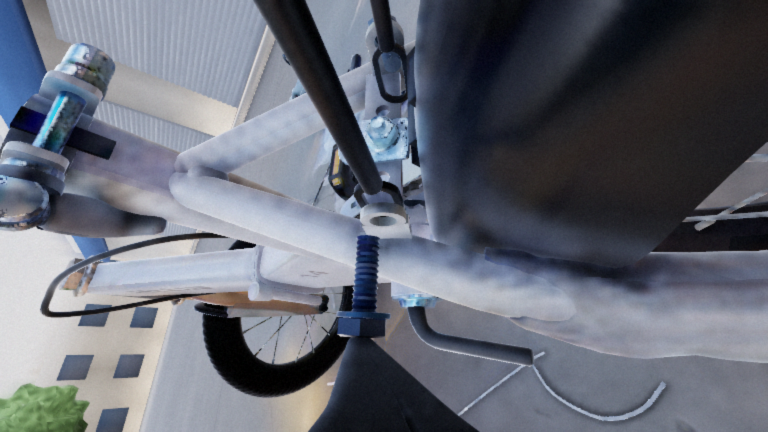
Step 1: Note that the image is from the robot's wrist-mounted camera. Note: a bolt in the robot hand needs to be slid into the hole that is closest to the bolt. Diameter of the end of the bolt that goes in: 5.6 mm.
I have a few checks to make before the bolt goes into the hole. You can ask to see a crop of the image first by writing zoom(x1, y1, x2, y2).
zoom(270, 170, 470, 370)
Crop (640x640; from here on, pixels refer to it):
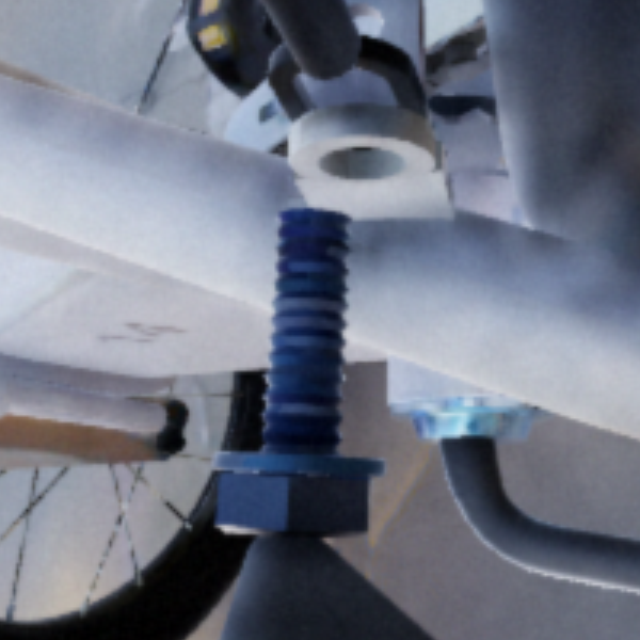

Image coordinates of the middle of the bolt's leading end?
[314, 218]

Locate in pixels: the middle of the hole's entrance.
[362, 164]

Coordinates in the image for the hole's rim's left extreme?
[318, 162]

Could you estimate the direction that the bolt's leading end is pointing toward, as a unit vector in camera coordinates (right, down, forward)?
[0.04, -0.95, 0.32]

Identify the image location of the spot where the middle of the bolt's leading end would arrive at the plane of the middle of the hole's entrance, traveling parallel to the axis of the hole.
[318, 141]

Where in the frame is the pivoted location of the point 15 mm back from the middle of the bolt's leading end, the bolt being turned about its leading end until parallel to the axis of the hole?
[305, 424]

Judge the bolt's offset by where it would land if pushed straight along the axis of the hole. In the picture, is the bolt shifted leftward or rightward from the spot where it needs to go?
It's shifted leftward.

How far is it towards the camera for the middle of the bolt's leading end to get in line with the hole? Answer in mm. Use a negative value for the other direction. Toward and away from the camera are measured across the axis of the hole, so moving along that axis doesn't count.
-4.4

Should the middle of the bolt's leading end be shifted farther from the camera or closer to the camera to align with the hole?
Farther

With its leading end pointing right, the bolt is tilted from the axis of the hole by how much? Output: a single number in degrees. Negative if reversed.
1

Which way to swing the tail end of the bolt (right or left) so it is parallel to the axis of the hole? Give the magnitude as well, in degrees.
1° right
